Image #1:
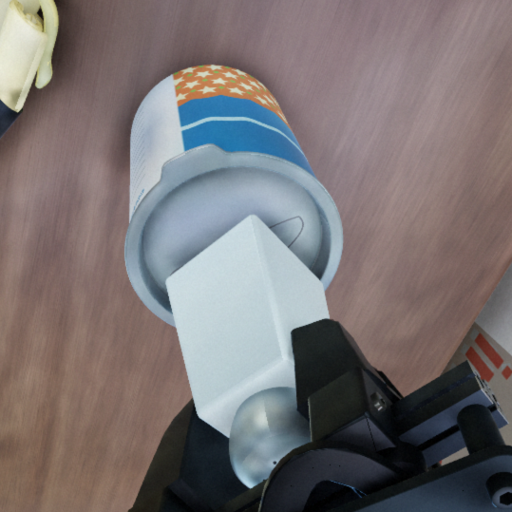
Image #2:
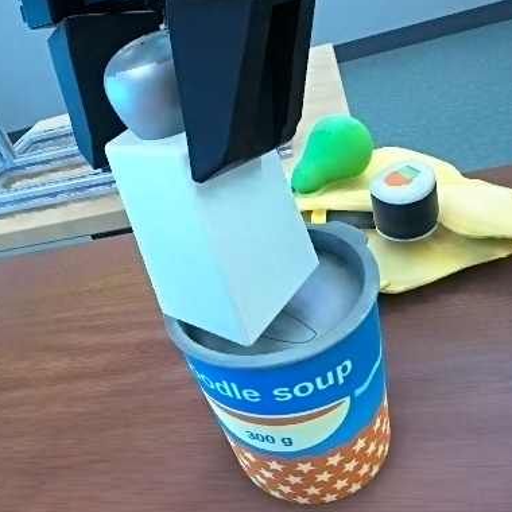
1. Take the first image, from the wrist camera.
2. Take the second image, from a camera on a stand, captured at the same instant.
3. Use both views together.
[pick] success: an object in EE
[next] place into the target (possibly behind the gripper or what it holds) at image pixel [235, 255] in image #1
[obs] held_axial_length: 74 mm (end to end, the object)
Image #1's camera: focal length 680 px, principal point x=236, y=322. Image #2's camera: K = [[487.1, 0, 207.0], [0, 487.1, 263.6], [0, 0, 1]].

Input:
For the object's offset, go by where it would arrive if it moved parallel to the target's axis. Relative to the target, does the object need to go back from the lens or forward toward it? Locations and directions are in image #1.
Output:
Forward toward the lens, 8.3 mm.
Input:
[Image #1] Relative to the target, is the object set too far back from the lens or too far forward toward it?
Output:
Too far back from the lens, 8.3 mm.
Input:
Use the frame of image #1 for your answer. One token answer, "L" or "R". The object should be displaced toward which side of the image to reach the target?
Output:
L
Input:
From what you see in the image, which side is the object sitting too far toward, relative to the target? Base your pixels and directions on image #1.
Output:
The right
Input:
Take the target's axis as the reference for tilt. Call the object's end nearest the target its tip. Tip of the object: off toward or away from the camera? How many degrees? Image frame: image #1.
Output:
Toward, 2°
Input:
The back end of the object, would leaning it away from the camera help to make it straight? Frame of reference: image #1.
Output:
No
